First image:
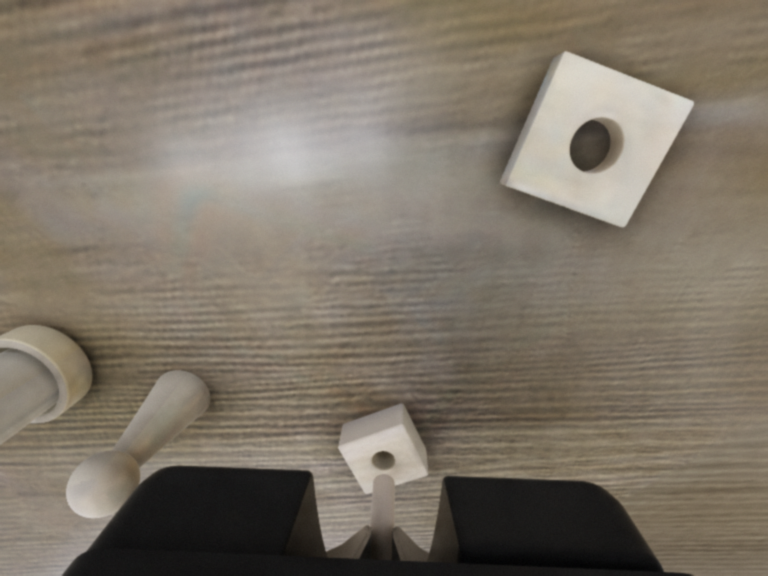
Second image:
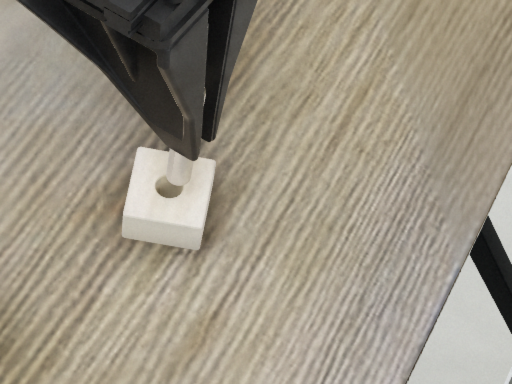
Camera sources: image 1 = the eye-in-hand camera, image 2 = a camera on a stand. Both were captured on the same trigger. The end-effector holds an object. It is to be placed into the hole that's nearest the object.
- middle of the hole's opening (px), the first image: (383, 461)
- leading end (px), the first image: (383, 481)
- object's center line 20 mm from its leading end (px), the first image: (381, 526)
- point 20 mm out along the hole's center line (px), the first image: (381, 500)
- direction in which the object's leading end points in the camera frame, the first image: [0.04, -0.35, 0.94]
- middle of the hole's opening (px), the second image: (169, 185)
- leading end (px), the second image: (178, 176)
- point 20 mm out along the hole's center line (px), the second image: (172, 152)
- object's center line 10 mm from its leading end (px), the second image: (180, 159)
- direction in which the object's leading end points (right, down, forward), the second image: [-0.12, 0.55, 0.83]
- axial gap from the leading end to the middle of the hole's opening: 8 mm
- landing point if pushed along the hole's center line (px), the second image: (177, 188)
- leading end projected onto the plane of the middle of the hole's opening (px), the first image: (384, 466)
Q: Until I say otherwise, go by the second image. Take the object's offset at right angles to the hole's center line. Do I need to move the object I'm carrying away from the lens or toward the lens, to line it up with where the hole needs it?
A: I need to move it away from the lens.
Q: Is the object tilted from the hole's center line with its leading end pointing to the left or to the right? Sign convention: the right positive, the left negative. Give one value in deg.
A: -1
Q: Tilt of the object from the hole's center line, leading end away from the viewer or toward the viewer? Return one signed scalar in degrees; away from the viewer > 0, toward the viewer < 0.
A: 1
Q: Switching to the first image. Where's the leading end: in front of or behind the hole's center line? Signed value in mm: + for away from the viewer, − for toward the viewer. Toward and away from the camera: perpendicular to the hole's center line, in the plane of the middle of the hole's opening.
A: 3
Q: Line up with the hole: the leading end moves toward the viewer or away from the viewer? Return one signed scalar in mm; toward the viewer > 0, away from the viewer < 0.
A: 3
